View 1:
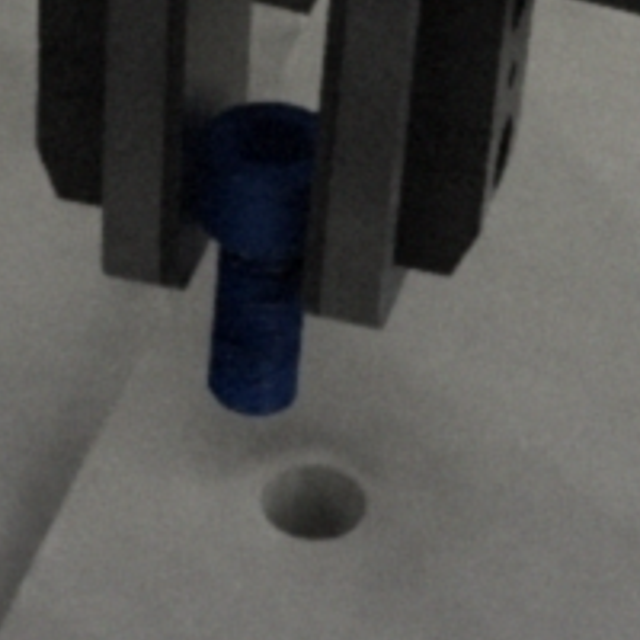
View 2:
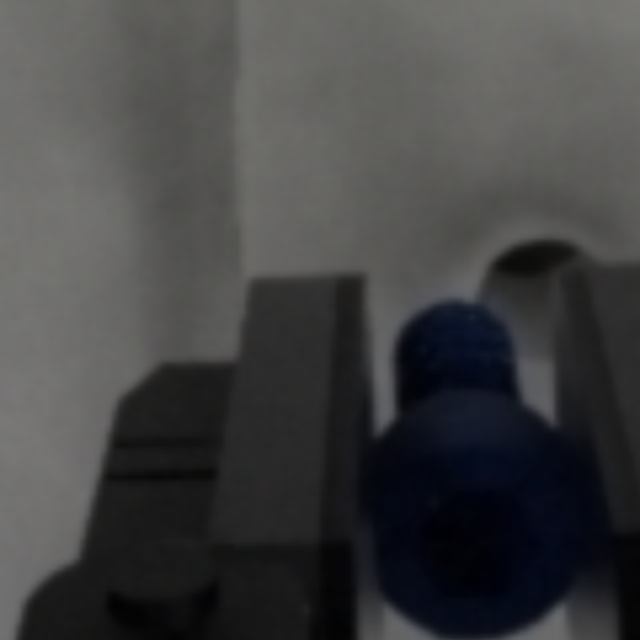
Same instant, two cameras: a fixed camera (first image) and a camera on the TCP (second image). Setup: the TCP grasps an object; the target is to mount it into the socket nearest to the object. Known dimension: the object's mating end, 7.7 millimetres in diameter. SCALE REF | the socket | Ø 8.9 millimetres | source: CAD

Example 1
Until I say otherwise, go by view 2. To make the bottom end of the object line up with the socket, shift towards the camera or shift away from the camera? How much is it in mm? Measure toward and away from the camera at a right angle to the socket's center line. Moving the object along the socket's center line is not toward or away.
away, 2.4 mm

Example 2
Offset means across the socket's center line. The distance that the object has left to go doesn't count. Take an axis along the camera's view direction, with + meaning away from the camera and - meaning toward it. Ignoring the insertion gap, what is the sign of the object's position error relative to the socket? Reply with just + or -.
-

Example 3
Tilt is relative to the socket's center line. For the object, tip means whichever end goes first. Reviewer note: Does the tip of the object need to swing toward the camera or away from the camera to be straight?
The tip needs to swing 4.7° toward the camera.

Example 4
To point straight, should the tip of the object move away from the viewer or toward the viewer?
toward
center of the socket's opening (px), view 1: (313, 500)
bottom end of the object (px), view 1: (251, 388)
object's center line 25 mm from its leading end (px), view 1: (272, 156)
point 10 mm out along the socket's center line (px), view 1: (320, 418)
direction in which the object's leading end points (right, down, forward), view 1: [-0.09, 0.78, 0.63]
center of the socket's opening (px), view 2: (543, 303)
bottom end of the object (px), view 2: (452, 355)
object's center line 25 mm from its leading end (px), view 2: (474, 533)
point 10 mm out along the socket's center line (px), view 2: (557, 373)
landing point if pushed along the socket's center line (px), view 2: (444, 286)
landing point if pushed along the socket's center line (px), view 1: (245, 470)
